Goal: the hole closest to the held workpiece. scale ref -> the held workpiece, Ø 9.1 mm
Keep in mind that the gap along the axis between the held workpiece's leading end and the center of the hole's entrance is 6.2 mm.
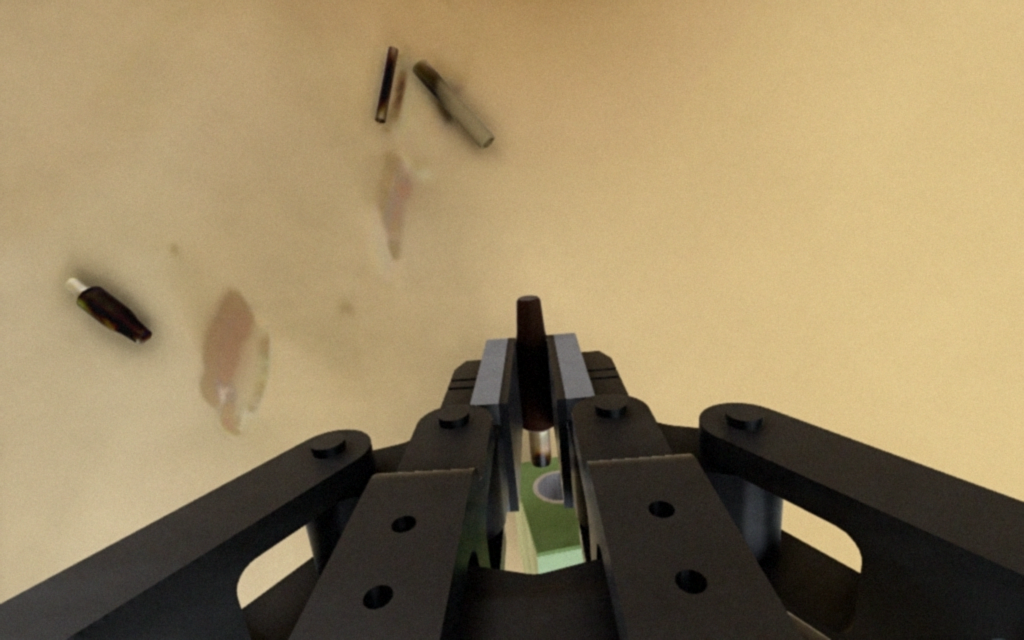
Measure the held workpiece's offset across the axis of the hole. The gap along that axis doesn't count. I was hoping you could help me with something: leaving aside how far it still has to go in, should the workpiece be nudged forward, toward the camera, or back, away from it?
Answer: forward
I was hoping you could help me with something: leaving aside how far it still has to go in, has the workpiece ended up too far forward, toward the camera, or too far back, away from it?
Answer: back
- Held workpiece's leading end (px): [541, 461]
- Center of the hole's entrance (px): [559, 486]
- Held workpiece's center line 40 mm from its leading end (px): [529, 311]
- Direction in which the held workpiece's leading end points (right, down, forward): [0.09, 0.95, 0.30]
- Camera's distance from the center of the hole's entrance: 13.9 cm
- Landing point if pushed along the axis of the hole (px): [543, 482]
